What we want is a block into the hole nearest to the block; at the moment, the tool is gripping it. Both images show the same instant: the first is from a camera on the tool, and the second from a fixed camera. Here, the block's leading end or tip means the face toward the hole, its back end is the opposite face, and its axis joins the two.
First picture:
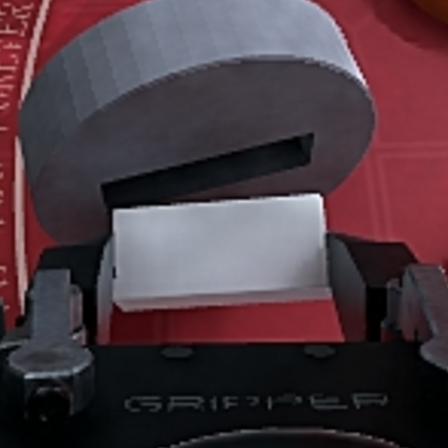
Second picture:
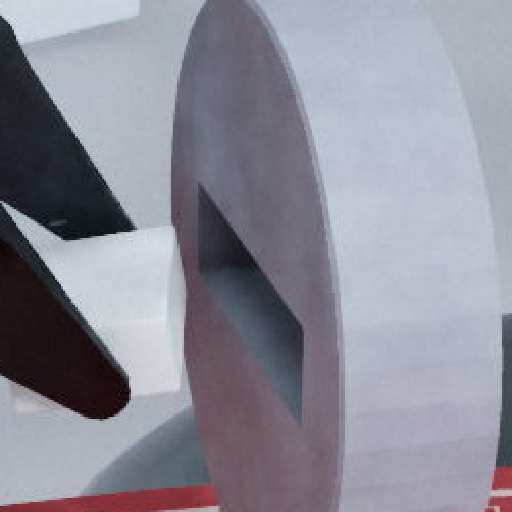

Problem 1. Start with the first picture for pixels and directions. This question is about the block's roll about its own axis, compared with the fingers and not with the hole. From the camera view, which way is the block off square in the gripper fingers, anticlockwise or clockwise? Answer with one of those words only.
anticlockwise
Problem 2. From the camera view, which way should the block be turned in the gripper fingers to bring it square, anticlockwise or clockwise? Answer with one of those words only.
clockwise
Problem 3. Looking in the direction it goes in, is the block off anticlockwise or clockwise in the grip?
anticlockwise
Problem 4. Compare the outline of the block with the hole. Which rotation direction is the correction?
Clockwise
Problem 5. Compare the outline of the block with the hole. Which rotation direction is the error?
Counterclockwise
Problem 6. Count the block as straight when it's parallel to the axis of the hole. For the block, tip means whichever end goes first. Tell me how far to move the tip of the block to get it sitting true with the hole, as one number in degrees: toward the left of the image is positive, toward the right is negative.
16°
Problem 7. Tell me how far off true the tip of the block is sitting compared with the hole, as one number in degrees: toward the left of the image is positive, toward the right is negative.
-16°
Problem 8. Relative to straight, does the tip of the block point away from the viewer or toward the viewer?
toward
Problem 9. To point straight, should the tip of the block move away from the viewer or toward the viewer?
away
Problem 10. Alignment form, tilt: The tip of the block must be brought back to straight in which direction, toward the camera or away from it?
The tip must be brought back 8° away from the camera.
